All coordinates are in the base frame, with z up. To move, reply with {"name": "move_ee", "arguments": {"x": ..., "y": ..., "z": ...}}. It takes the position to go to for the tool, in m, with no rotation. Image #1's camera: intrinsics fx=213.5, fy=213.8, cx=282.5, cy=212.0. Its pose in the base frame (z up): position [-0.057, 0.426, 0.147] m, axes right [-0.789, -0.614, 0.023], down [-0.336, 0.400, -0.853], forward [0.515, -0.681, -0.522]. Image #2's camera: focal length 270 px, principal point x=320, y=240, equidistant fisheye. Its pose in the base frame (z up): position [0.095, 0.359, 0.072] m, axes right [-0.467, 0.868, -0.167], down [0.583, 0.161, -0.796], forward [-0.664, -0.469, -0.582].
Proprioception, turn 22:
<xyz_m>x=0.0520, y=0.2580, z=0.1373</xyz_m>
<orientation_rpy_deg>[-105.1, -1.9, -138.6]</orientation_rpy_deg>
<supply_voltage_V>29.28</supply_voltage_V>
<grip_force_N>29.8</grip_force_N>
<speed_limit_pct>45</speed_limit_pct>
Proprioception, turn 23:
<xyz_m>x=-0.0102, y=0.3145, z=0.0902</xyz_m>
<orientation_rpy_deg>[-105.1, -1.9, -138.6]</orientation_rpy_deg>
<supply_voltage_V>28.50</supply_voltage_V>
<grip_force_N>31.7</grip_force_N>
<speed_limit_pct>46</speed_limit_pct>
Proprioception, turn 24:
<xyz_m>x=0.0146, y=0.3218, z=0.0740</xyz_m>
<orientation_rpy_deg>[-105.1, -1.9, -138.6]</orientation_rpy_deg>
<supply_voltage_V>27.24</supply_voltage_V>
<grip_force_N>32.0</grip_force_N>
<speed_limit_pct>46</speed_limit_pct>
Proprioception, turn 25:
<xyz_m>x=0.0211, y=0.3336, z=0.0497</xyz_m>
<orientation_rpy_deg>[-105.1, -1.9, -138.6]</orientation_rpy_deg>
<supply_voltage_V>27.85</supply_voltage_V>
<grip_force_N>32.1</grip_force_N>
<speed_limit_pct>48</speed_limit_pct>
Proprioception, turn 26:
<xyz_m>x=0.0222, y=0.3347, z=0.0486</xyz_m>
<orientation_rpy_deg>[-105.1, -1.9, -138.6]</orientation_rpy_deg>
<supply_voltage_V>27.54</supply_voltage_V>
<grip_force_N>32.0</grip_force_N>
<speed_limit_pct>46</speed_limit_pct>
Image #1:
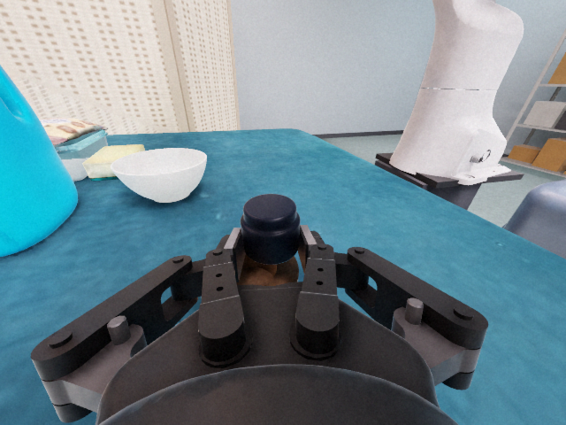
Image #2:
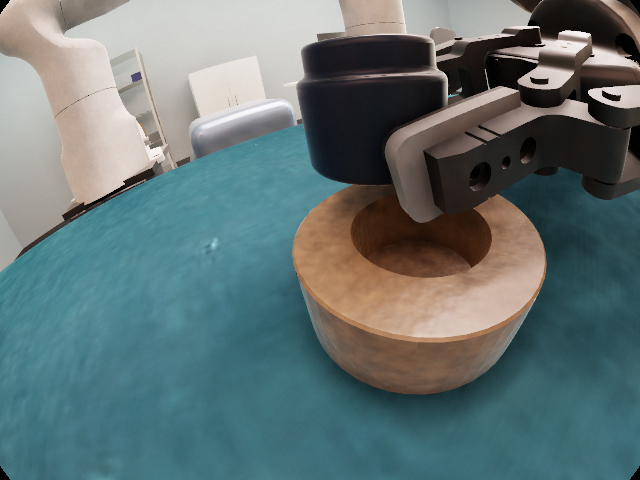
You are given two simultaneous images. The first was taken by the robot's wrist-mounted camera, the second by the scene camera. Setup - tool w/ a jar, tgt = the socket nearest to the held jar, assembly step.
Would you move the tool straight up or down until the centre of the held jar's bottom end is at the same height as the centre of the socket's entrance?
{"name": "move_ee", "arguments": {"x": 0.0222, "y": 0.3347, "z": 0.0327}}
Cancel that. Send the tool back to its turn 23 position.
{"name": "move_ee", "arguments": {"x": -0.0102, "y": 0.3145, "z": 0.0902}}
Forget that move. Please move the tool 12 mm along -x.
{"name": "move_ee", "arguments": {"x": 0.0102, "y": 0.3347, "z": 0.0486}}
